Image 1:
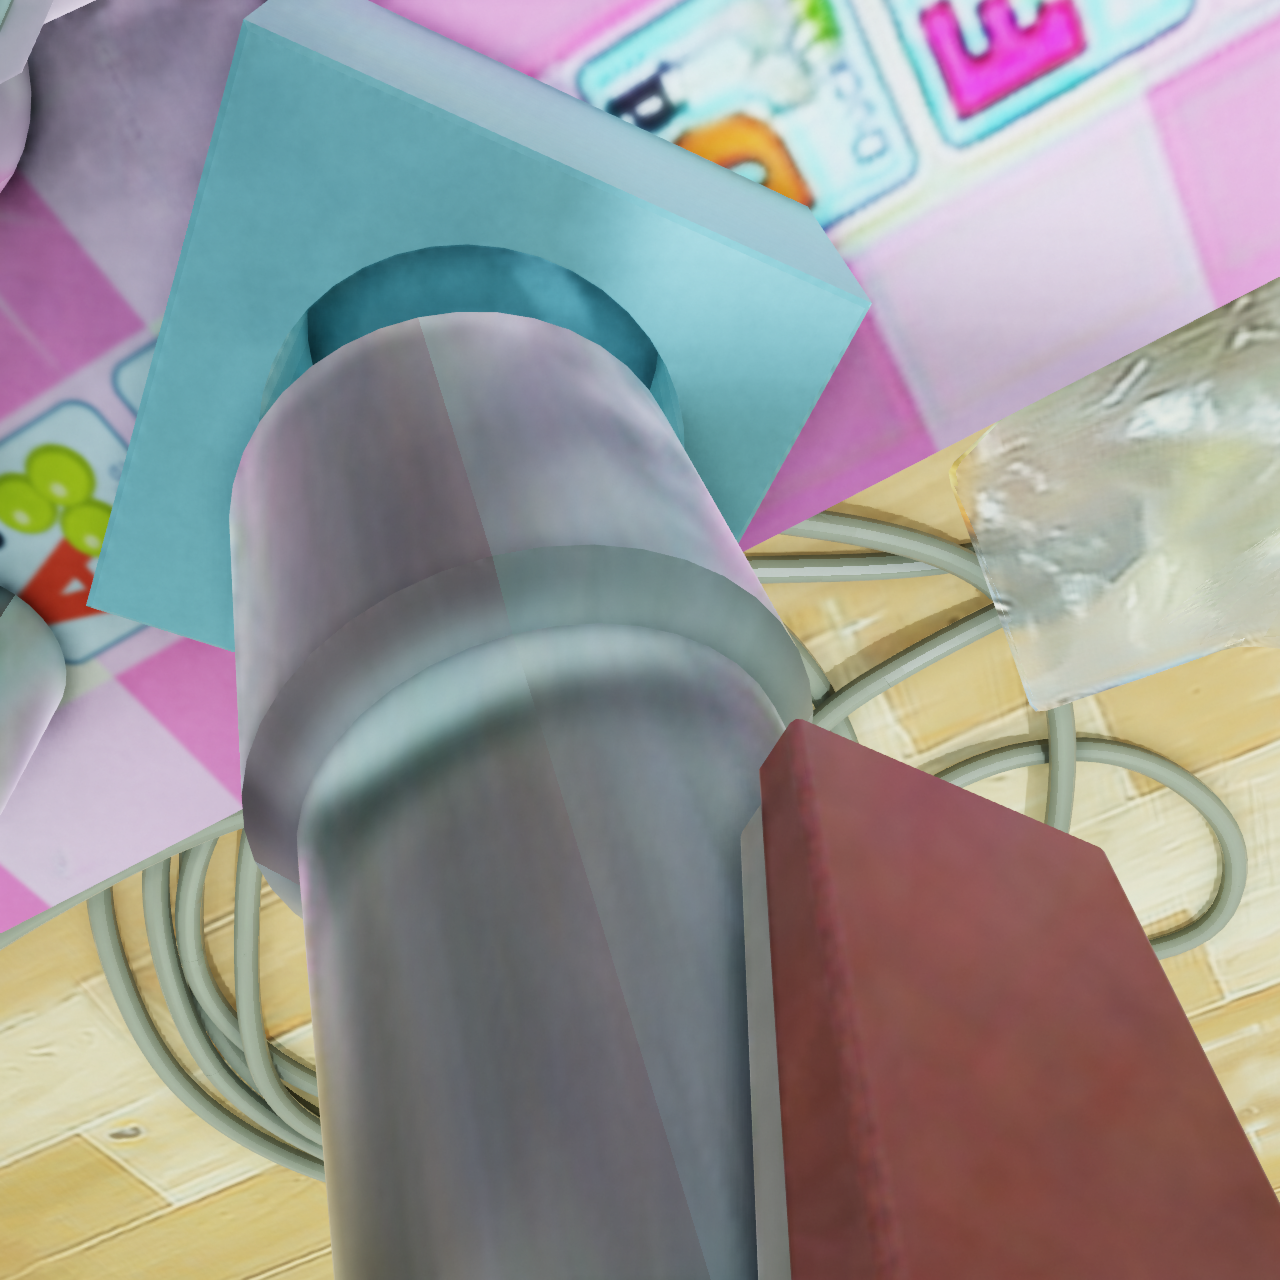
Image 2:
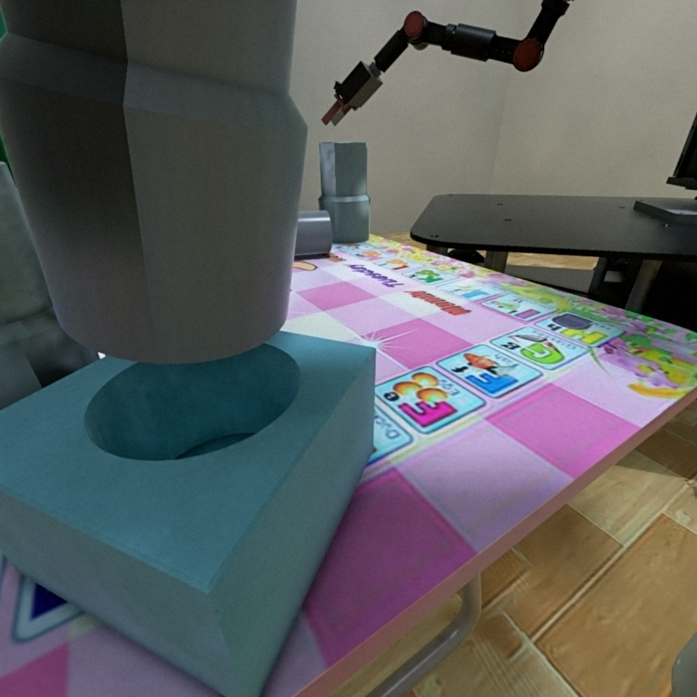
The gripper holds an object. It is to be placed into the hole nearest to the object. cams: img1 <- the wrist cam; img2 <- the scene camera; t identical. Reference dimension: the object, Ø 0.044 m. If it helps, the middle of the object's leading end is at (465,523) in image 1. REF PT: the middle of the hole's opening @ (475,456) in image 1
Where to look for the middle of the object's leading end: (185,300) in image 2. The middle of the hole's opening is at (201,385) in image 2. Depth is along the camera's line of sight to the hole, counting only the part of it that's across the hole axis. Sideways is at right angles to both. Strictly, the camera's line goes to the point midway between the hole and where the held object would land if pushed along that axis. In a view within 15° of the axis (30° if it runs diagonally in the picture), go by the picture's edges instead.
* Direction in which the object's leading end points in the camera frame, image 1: [-0.26, -0.61, 0.74]
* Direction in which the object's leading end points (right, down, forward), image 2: [-0.19, 0.81, 0.56]
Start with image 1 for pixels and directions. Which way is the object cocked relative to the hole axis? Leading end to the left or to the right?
Left
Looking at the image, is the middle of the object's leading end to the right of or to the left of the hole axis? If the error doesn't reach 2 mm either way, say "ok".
ok
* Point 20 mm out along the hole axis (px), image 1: (467,542)
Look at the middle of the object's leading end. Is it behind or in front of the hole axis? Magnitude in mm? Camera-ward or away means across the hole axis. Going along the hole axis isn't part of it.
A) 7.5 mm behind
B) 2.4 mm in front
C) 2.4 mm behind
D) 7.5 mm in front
B
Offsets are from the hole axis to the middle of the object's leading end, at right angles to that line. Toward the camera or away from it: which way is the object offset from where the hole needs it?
Toward
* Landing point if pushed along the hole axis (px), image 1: (474,436)
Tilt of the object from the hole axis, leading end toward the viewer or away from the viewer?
Toward
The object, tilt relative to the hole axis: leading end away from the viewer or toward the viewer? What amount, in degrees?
4° toward
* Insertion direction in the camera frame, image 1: [-0.07, -0.55, 0.84]
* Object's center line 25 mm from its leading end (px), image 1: (514,687)
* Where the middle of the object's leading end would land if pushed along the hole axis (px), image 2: (204,379)
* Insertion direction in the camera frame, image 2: [0.01, 0.87, 0.49]
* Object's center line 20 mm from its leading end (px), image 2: (177,204)
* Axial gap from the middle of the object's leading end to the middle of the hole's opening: 20.6 mm
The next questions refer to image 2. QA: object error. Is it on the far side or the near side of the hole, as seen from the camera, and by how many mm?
Far side, 2.2 mm
